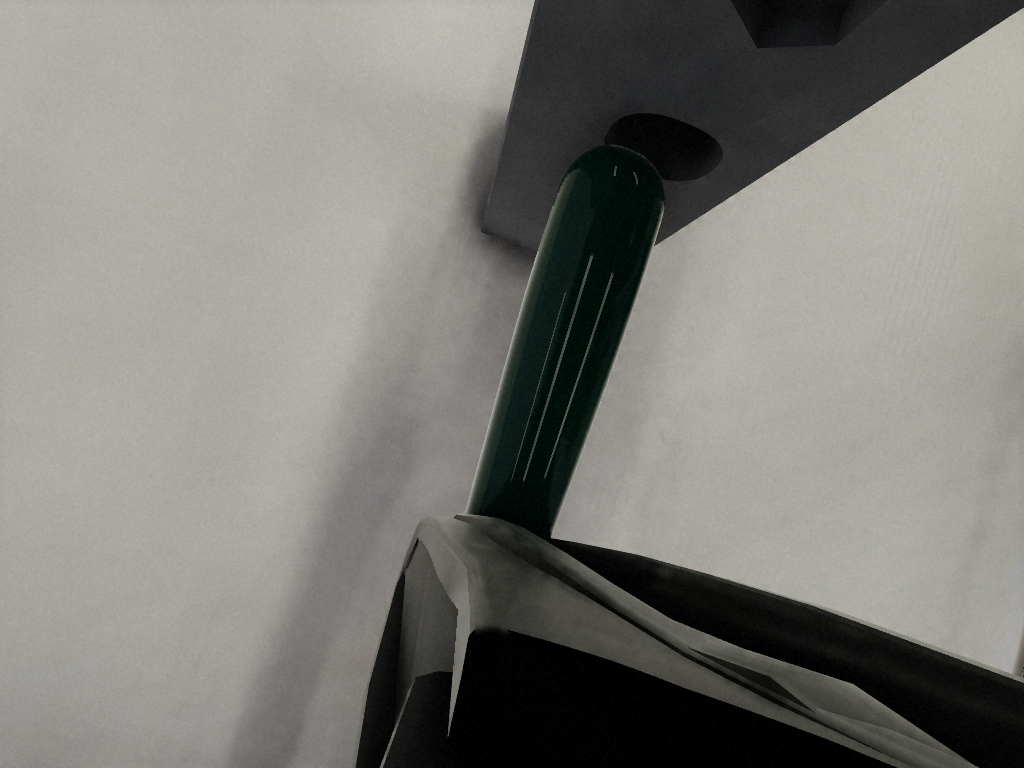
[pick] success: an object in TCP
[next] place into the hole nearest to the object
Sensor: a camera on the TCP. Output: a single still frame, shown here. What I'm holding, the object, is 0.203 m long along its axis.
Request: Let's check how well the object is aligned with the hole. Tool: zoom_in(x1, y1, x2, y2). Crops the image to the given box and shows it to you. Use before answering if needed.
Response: zoom_in(340, 0, 960, 620)
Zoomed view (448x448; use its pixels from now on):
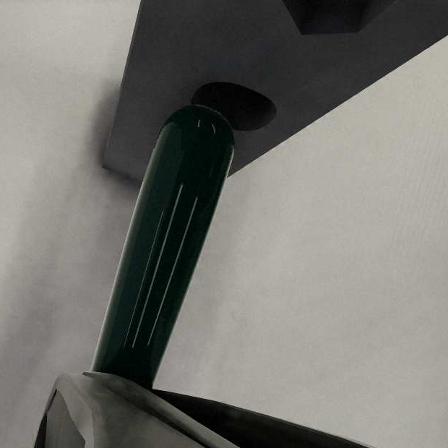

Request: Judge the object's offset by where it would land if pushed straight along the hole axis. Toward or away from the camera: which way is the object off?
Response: Toward the camera

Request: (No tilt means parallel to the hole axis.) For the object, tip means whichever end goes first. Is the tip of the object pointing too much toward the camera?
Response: Yes

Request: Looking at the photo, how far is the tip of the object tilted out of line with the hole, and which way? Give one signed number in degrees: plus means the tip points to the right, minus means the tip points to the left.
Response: 3°

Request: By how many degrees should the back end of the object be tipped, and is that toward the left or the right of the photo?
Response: 3°, toward the right.

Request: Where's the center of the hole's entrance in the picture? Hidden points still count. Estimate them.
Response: (232, 108)

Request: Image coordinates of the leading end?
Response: (206, 111)

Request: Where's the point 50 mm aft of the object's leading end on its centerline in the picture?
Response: (130, 349)

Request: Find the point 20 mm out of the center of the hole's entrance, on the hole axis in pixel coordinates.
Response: (207, 202)

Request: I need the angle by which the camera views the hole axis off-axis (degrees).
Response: 57 deg

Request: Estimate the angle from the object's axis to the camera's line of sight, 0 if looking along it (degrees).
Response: 61 deg

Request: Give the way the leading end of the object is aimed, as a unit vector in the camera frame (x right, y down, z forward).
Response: [0.30, -0.95, -0.02]

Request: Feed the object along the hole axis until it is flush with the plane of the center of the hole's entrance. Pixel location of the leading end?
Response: (209, 98)
